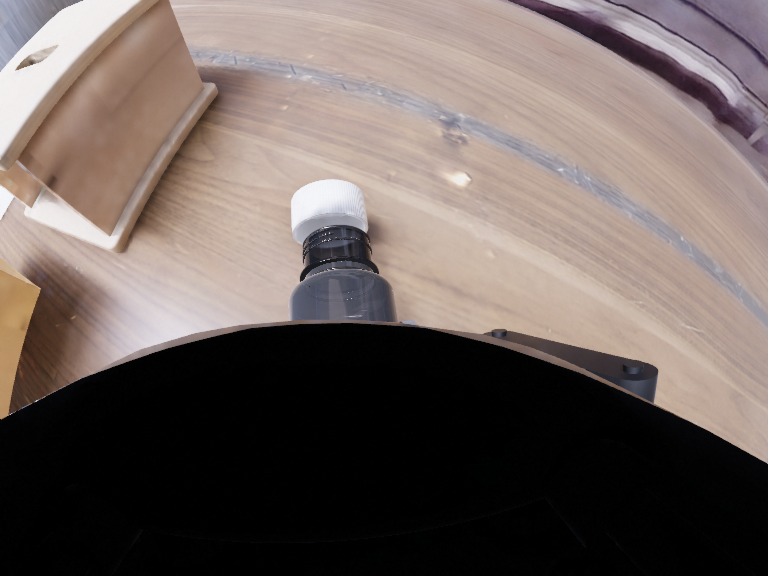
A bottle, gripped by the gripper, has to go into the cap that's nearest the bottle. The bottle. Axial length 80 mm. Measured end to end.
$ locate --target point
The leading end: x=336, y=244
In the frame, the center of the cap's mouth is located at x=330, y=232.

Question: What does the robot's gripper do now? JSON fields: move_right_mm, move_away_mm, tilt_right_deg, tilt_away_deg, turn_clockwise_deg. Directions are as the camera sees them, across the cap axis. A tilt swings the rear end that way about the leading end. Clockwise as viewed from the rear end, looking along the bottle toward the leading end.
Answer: {"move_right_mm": -2.4, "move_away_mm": -2.1, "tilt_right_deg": 1, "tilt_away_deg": 8, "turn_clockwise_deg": 0}
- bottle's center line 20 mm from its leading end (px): x=339, y=281
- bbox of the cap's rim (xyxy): [295, 214, 364, 247]
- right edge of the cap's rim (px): x=365, y=228
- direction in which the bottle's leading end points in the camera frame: [-0.14, -0.89, 0.43]
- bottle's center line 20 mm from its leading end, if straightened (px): x=340, y=283
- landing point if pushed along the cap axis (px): x=335, y=233
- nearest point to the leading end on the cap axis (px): x=331, y=242
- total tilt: 8 degrees
